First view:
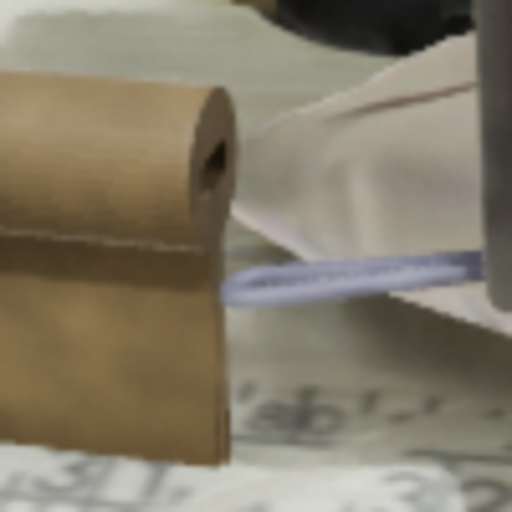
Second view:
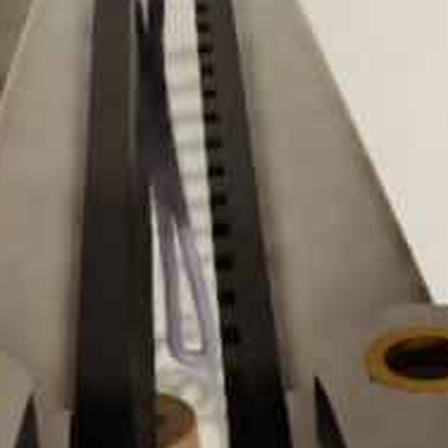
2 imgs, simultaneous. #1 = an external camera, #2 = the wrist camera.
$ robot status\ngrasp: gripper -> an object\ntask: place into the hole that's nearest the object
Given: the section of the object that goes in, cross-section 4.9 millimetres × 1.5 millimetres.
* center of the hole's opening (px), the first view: (214, 169)
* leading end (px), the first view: (220, 290)
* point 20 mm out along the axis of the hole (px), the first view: (497, 194)
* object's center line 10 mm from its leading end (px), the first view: (360, 278)
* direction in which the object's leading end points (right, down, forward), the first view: [-0.95, 0.08, 0.30]
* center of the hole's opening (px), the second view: (134, 423)
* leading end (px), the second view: (196, 364)
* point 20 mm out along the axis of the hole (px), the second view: (108, 230)
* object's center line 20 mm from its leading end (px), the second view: (173, 195)
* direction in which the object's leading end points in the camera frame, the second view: [0.13, 0.78, 0.61]
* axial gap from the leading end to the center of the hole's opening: 2.1 mm
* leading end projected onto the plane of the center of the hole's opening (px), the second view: (198, 383)
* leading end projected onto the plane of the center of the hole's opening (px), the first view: (191, 287)
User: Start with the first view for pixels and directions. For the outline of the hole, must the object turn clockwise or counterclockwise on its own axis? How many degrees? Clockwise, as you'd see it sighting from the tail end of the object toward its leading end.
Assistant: 0°
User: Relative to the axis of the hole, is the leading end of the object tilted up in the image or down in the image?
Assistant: down
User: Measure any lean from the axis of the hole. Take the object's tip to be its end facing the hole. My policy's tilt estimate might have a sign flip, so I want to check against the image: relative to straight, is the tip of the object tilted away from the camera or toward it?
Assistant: The tip is tilted away from the camera.
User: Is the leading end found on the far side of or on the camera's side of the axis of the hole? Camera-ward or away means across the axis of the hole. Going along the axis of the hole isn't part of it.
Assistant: camera's side
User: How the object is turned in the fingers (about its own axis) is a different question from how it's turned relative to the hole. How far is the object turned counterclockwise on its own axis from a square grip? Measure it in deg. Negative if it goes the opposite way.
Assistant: 1
